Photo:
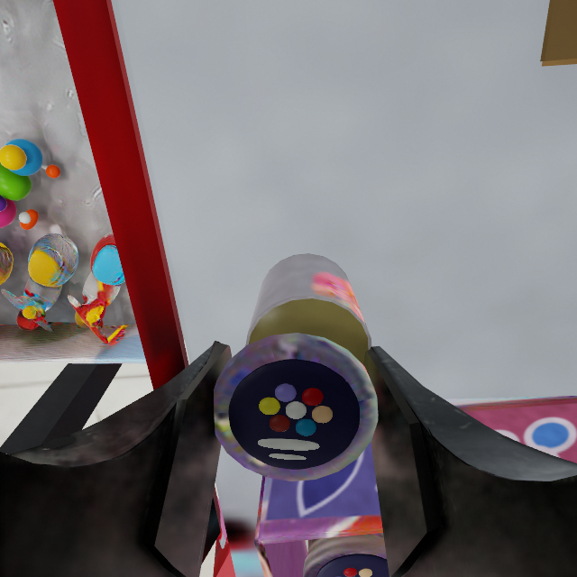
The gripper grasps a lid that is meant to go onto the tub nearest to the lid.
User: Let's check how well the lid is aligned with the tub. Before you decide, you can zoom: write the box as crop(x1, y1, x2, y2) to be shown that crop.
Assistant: crop(180, 250, 440, 510)
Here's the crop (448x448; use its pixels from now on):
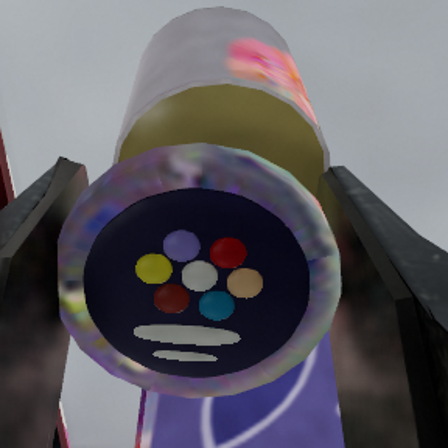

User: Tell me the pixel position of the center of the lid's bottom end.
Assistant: (196, 268)

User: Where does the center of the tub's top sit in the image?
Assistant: (221, 177)

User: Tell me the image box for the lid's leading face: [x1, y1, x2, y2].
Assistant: [57, 143, 336, 377]

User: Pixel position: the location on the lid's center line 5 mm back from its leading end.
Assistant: (196, 286)

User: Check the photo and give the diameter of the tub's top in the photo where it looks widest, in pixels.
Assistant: 140 px

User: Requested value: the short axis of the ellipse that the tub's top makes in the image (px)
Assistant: 117 px

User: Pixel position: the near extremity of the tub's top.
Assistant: (220, 115)

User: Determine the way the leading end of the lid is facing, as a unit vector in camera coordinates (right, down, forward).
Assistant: [0.02, -0.36, 0.93]

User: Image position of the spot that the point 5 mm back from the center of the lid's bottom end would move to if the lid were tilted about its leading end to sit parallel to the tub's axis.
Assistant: (196, 288)

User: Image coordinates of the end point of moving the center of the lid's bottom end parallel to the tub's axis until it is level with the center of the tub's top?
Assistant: (197, 185)

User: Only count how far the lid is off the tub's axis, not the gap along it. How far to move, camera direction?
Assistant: 1.8 mm toward the camera.

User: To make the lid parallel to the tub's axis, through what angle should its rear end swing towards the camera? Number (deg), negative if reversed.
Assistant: -4
